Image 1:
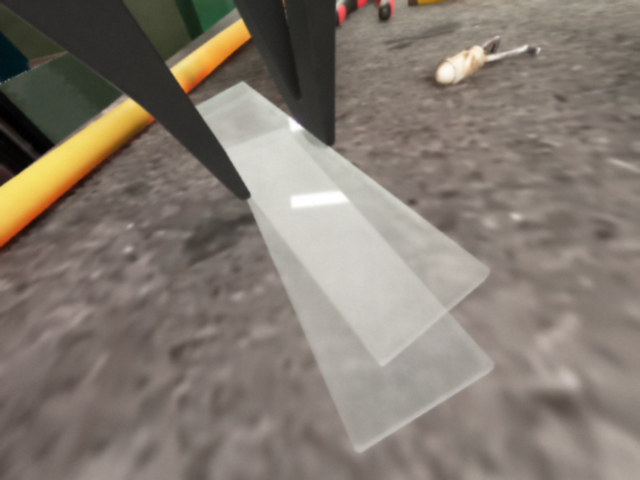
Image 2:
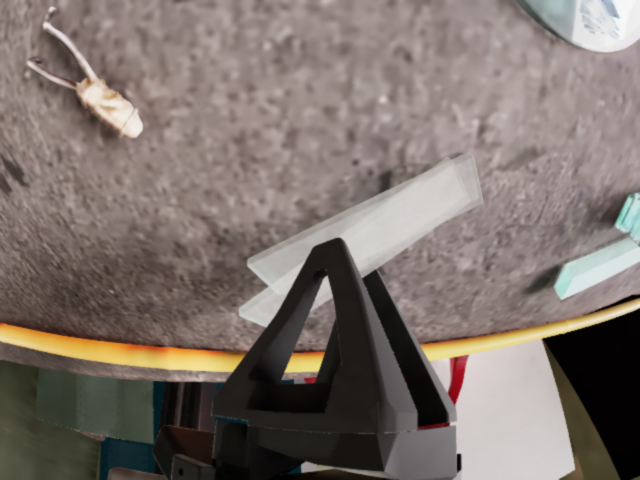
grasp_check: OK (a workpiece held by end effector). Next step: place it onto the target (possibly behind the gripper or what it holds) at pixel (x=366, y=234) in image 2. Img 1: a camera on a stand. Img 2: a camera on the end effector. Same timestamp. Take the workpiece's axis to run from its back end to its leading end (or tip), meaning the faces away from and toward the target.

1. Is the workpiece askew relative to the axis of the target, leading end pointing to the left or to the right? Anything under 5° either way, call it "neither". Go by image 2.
left
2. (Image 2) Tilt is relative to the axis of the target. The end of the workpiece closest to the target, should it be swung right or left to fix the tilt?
It should be swung right.
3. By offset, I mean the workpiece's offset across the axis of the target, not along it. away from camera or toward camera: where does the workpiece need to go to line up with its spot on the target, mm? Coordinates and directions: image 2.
toward camera, 1.9 mm
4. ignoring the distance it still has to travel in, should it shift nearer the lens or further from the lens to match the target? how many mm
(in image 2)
nearer the lens, 1.9 mm
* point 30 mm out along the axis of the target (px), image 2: [381, 283]
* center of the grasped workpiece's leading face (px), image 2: [349, 254]
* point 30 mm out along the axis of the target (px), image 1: [276, 114]
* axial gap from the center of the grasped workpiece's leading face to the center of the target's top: 7.8 mm
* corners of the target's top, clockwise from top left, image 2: [245, 265], [474, 155], [484, 203], [279, 296]
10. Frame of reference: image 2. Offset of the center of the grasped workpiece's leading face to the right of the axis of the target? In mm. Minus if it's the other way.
-10.1
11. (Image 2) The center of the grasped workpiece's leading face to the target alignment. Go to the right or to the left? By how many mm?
right, 10.1 mm
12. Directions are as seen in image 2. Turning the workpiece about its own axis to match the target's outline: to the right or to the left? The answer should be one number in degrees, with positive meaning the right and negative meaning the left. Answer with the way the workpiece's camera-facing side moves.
9
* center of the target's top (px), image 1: [302, 210]
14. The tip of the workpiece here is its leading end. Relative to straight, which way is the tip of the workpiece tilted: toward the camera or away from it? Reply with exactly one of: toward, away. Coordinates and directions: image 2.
toward
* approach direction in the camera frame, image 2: [-0.09, -0.67, 0.74]
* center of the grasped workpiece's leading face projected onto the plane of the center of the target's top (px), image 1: [292, 192]
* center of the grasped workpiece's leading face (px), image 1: [287, 173]
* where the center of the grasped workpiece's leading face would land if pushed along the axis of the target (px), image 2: [346, 243]
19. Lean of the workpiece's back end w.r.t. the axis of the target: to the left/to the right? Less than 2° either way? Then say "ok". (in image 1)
left
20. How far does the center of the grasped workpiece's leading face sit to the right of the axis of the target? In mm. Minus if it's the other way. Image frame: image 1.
-1.5
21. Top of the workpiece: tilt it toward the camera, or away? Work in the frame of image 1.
Away
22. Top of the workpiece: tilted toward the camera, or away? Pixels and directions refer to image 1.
Toward
